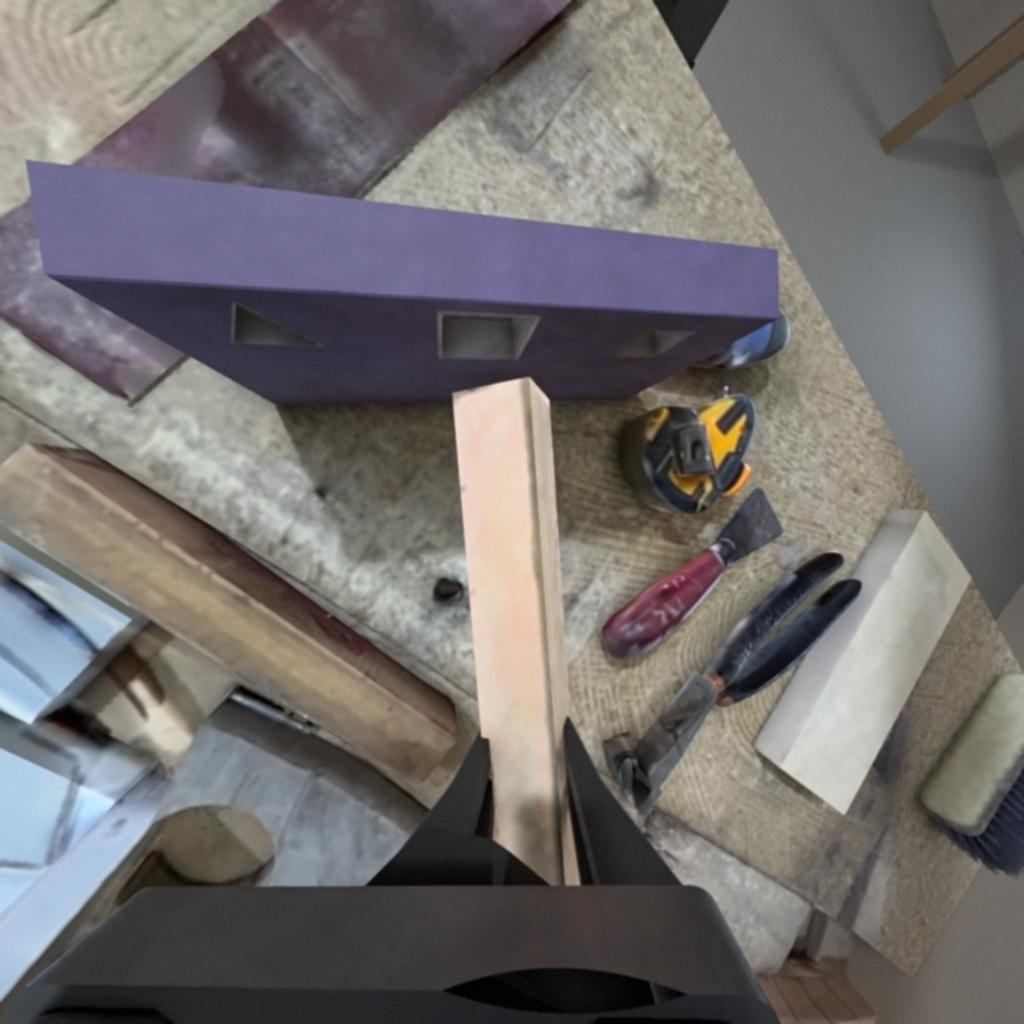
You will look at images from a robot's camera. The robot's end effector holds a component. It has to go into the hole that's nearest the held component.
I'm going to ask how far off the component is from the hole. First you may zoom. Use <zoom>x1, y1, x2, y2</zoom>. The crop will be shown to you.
<zoom>250, 120, 870, 740</zoom>
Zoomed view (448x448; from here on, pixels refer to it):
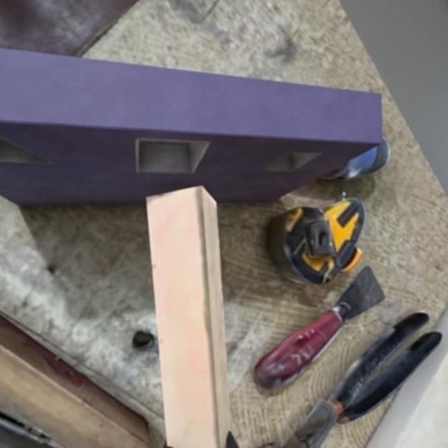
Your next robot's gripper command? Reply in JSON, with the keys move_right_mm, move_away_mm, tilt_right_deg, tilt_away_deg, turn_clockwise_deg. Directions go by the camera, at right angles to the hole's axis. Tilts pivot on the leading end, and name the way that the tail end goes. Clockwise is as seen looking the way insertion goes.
{"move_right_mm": -5.6, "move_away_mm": 10.0, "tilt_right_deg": 0, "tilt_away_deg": 0, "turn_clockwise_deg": 32}
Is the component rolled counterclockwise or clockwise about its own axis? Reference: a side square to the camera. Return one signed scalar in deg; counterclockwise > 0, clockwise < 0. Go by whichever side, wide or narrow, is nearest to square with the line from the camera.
+20
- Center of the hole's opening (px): (169, 158)
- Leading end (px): (183, 199)
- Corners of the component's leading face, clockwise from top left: (146, 197), (201, 185), (216, 202), (170, 210)
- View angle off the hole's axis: 64°
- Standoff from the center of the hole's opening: 24.5 mm
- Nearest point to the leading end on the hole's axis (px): (173, 206)
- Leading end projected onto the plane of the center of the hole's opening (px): (179, 147)
